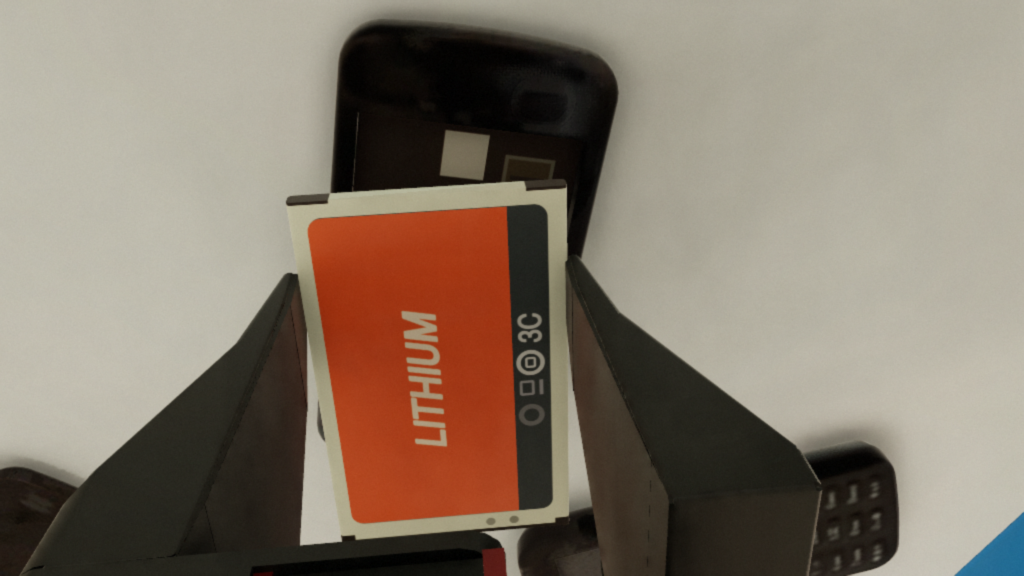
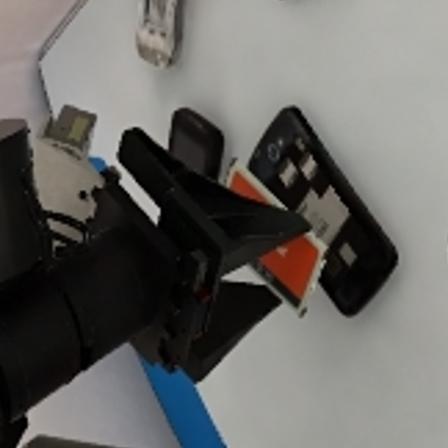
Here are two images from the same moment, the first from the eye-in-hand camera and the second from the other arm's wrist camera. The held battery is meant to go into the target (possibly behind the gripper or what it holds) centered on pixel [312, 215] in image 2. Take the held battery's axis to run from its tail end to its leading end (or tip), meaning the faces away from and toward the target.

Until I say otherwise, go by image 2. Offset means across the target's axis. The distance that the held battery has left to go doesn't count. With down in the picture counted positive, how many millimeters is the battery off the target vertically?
1.1 mm

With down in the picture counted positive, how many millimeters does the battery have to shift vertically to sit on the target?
-1.1 mm

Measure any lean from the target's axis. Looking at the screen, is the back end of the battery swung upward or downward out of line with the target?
downward

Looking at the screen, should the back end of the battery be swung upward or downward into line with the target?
upward

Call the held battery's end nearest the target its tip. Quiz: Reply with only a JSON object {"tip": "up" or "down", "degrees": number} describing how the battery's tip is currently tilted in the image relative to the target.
{"tip": "up", "degrees": 4}

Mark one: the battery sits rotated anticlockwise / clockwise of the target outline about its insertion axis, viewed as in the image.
anticlockwise

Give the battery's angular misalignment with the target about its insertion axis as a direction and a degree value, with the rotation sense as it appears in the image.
anticlockwise 11 deg

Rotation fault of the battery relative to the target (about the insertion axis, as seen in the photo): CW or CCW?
CCW

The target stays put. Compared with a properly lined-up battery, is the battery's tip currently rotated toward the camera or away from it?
The tip is rotated 2° away from the camera.

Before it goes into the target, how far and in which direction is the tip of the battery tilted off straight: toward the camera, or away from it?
2° away from the camera

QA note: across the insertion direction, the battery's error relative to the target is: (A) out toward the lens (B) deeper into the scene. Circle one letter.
A

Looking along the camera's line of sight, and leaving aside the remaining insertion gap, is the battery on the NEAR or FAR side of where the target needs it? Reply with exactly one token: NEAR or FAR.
NEAR

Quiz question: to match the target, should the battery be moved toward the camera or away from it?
Away from it
